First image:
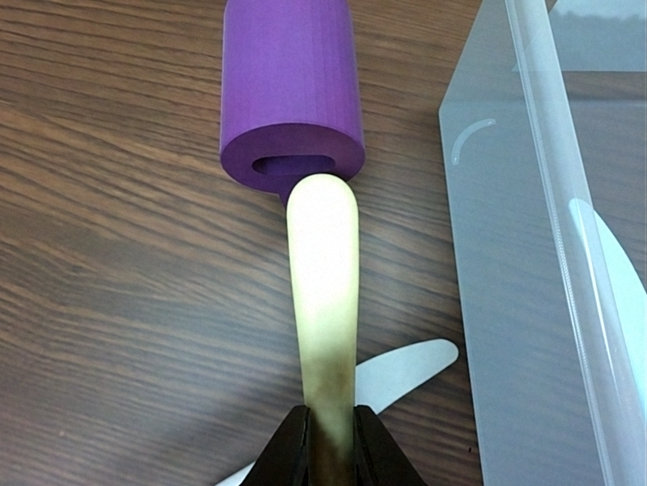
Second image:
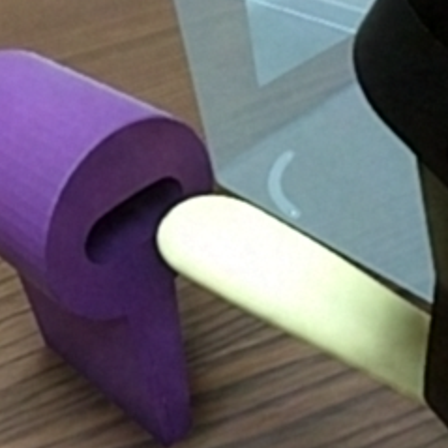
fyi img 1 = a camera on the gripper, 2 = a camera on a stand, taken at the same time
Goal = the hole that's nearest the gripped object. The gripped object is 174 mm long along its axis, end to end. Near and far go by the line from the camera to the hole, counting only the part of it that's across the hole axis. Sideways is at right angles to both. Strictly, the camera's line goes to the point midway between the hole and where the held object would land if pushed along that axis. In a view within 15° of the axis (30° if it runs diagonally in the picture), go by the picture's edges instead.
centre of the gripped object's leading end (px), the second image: (175, 215)
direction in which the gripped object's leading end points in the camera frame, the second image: [-0.65, -0.28, 0.71]
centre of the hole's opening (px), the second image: (135, 220)
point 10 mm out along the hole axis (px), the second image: (167, 239)

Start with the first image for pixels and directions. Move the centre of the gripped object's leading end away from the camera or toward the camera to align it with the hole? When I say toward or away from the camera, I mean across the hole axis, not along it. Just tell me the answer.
toward

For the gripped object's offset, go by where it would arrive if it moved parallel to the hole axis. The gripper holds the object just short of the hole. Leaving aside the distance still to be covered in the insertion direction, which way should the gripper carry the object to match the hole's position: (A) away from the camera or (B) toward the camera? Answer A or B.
B

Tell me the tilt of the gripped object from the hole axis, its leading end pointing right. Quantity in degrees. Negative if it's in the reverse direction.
1
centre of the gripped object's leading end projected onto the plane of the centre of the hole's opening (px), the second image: (167, 211)
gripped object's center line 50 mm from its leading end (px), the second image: (365, 323)
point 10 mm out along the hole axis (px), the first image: (294, 194)
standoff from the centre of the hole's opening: 0.0025 m
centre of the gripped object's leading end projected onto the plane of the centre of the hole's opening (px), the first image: (320, 168)
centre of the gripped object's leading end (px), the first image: (320, 175)
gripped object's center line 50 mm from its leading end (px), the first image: (328, 333)
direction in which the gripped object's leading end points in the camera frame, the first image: [-0.05, -0.96, 0.29]
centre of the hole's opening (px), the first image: (293, 165)

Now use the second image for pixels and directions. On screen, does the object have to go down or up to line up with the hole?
Down

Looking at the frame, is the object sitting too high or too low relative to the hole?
Too high
